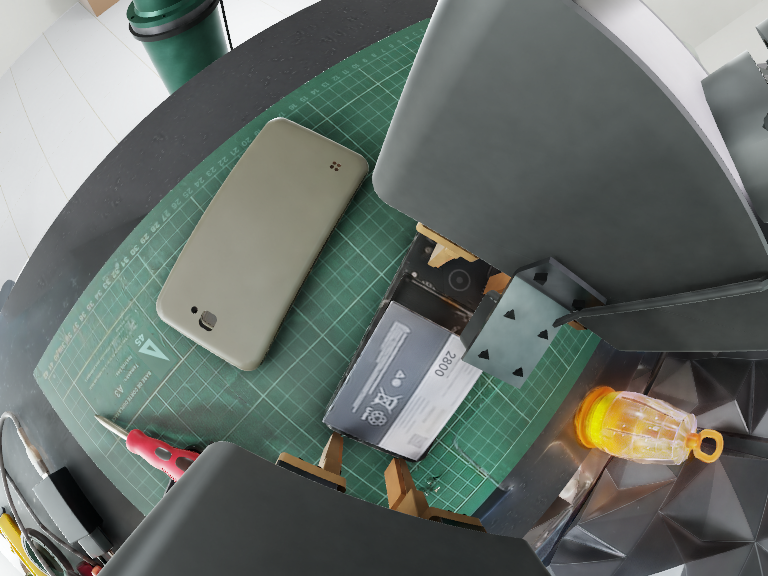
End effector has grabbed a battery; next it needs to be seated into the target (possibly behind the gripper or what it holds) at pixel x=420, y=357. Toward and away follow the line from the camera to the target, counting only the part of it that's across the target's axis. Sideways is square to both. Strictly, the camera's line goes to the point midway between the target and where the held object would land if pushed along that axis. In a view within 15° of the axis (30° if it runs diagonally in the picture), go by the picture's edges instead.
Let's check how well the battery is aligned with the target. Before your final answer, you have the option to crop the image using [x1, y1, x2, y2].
[230, 180, 620, 570]
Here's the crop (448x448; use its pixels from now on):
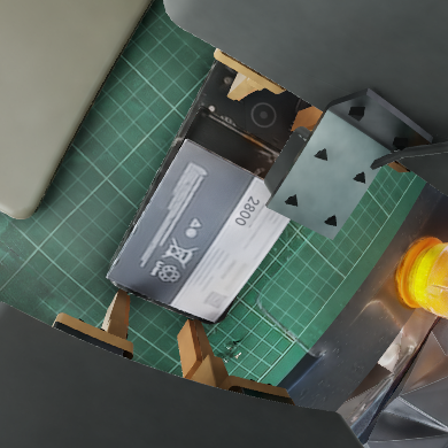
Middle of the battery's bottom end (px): (201, 240)
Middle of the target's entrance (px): (218, 204)
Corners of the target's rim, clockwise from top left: (200, 104), (299, 160), (233, 296), (126, 249)
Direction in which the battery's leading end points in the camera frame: [0.00, -0.18, 0.98]
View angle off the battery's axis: 28 deg
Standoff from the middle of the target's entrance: 18.1 mm
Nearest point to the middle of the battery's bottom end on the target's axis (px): (230, 207)
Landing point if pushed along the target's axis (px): (192, 233)
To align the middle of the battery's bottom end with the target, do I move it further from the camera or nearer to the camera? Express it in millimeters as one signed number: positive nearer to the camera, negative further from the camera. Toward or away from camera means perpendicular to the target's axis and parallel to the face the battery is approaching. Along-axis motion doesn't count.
-5.1
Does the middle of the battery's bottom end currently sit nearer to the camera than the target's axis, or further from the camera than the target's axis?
Nearer
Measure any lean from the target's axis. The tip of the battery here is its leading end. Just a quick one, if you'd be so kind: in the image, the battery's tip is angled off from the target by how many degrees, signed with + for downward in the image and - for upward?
-20°
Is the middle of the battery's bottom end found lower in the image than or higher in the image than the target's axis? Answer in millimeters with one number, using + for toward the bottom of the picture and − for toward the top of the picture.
19.1
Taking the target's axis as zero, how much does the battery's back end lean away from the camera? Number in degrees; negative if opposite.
-1
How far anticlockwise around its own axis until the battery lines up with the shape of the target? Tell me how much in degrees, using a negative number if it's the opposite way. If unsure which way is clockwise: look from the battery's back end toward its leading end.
0
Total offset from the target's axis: 19.8 mm
